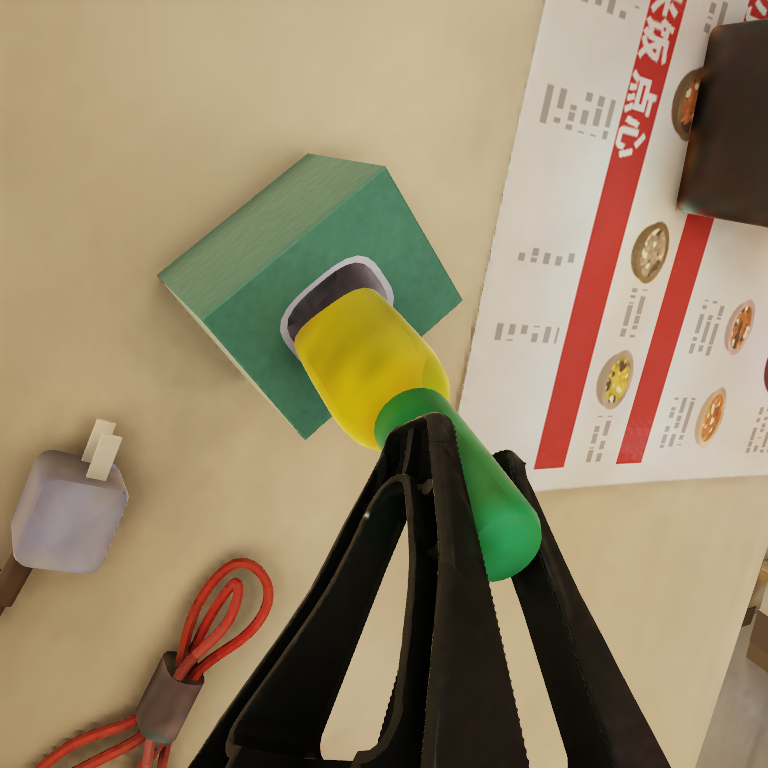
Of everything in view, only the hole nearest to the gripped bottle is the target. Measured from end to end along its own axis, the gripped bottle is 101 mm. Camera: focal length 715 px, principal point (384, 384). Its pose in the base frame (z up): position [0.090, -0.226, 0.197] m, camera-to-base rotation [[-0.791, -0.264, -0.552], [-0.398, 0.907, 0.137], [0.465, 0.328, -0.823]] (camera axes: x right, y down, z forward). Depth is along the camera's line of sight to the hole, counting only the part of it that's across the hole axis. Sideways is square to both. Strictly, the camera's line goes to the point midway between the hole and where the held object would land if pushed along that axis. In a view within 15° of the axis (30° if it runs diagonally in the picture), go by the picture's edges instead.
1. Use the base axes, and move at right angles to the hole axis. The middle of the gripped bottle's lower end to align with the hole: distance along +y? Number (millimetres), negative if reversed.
-3
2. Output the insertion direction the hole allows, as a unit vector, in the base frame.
[0.00, 0.00, -1.00]
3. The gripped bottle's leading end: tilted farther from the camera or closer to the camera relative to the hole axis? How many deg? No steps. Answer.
Farther, 3°
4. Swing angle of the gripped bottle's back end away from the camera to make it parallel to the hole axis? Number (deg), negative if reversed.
3
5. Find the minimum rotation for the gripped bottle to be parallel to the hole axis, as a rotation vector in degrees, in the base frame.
[9, -5, 0]
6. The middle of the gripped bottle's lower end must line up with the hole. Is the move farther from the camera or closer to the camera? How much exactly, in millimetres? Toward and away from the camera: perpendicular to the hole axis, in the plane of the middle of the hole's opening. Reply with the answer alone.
0 mm
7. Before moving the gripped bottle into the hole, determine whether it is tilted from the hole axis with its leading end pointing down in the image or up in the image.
Up
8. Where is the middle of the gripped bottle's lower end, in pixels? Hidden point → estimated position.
(343, 330)
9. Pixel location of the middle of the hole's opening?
(338, 313)
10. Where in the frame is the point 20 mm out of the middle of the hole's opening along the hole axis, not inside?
(369, 331)
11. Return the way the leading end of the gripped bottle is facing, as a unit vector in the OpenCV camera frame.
[-0.33, -0.44, 0.84]
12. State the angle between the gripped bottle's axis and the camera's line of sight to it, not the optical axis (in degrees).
28°
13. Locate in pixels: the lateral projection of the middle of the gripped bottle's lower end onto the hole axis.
(350, 320)
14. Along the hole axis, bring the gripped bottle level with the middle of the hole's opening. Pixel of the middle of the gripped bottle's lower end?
(331, 322)
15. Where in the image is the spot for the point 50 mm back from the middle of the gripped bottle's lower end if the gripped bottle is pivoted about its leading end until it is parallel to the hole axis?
(434, 388)
